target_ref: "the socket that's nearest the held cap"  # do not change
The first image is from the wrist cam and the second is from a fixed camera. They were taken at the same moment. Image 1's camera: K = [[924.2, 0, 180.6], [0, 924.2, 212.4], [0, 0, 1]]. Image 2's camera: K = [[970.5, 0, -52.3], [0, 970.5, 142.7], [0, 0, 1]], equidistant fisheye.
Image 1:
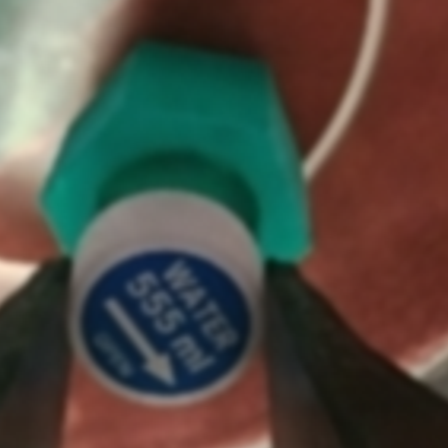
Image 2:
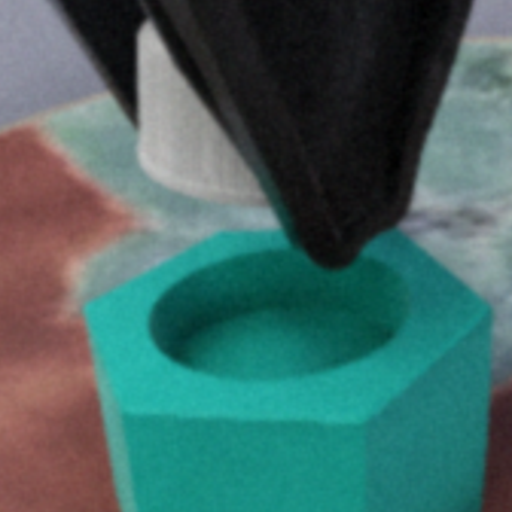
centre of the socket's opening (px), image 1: [174, 225]
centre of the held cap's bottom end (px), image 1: [167, 277]
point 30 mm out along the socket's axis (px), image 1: [160, 329]
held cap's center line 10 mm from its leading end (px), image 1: [166, 309]
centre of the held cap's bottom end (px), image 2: [276, 153]
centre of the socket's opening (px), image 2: [279, 306]
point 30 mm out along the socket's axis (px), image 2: [249, 52]
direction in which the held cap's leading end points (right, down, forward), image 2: [0.10, 0.94, 0.32]
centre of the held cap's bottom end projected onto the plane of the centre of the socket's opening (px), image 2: [291, 302]
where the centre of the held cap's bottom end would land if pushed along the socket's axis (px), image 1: [175, 218]

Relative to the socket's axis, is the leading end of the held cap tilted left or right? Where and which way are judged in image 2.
left

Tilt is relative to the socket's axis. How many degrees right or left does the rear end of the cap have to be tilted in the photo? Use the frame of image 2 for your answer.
7° left.

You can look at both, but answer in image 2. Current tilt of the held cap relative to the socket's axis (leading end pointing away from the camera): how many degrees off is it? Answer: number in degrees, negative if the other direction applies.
1

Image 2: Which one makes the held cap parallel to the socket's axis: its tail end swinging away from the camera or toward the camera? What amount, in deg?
away, 1°

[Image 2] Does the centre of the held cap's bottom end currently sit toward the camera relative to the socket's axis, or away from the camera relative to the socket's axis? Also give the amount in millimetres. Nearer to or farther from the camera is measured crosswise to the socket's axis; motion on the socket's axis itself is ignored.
away, 1 mm

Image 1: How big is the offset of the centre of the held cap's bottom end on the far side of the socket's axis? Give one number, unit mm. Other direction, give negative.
-2

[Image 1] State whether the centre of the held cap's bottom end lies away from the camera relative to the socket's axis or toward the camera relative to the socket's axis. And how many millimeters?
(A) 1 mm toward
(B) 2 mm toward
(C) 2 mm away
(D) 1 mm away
B
